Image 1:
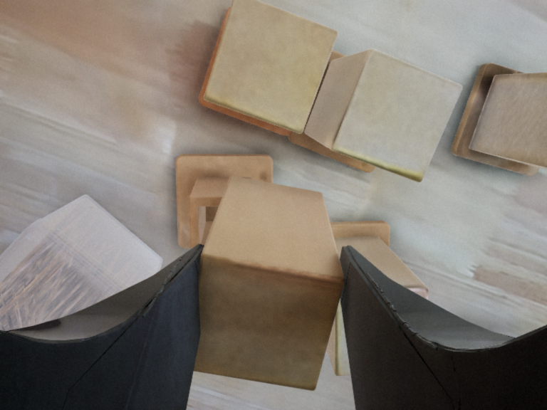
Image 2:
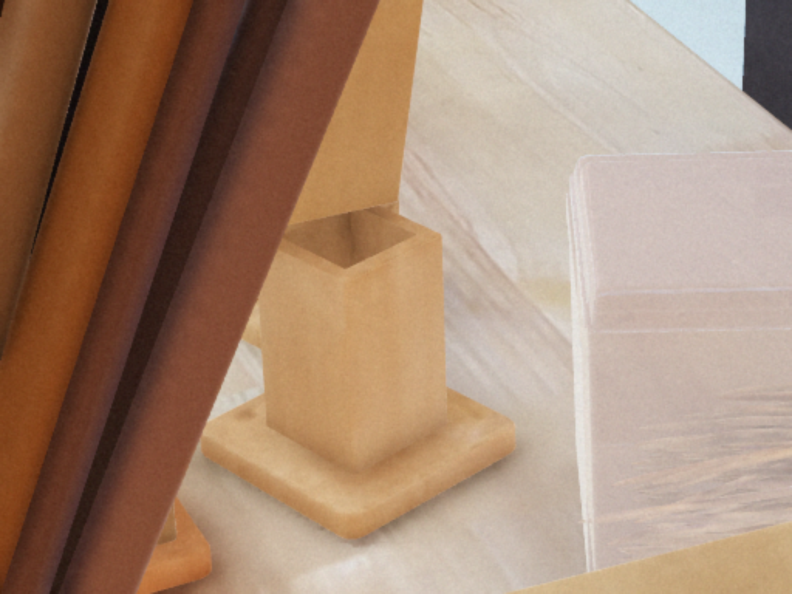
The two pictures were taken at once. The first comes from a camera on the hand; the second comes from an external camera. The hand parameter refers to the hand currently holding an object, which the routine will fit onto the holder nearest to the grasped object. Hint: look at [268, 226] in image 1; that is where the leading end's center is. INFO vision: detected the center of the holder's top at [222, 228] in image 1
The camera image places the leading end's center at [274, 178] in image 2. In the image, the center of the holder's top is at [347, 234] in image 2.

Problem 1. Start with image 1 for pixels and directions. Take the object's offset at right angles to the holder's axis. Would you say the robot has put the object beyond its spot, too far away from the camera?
No
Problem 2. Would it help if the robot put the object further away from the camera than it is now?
Yes
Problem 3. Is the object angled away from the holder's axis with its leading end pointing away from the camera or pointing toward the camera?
Toward
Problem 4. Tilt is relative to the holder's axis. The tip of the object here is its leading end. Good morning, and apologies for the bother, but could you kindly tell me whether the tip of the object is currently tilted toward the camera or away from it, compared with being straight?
Toward
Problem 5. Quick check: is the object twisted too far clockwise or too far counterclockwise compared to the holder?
clockwise
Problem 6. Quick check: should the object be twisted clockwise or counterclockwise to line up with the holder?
counterclockwise
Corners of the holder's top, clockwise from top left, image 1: [187, 196], [256, 196], [256, 258], [190, 259]
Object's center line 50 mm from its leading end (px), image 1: [265, 281]
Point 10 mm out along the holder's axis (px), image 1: [222, 234]
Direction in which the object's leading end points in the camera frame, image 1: [0.01, -0.35, 0.94]
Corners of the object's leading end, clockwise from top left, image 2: [149, 154], [303, 126], [401, 202], [243, 235]
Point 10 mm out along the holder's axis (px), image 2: [346, 195]
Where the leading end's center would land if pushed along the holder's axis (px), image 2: [276, 209]
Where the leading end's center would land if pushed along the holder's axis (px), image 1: [267, 222]
